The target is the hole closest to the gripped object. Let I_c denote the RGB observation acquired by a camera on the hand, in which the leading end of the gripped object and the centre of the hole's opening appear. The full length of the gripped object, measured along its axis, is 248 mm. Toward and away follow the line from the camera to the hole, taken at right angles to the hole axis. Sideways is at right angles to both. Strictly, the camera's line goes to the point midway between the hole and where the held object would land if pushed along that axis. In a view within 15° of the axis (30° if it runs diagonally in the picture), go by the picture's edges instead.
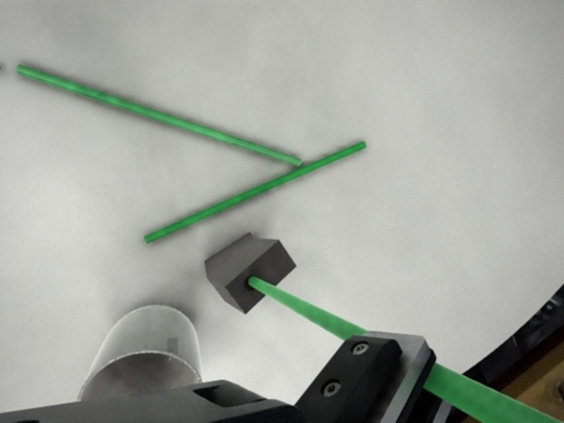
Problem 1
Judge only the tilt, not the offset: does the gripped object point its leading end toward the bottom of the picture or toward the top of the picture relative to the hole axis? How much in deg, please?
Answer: 2° up
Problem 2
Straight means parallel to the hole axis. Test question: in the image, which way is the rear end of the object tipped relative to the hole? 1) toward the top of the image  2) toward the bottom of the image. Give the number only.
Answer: 2
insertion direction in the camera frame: [-0.46, 0.06, 0.88]
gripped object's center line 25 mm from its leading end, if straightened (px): x=266, y=286
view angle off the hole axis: 24°
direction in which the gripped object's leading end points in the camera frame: [-0.37, 0.06, 0.93]
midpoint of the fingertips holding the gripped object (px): x=410, y=361
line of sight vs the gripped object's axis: 18°
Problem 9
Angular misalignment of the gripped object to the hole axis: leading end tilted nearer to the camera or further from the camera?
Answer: further
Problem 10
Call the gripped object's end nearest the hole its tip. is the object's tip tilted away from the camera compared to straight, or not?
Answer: yes
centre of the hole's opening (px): x=250, y=283
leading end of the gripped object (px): x=253, y=281
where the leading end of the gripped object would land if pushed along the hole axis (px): x=251, y=280
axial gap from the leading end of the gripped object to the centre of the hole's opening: 3 mm
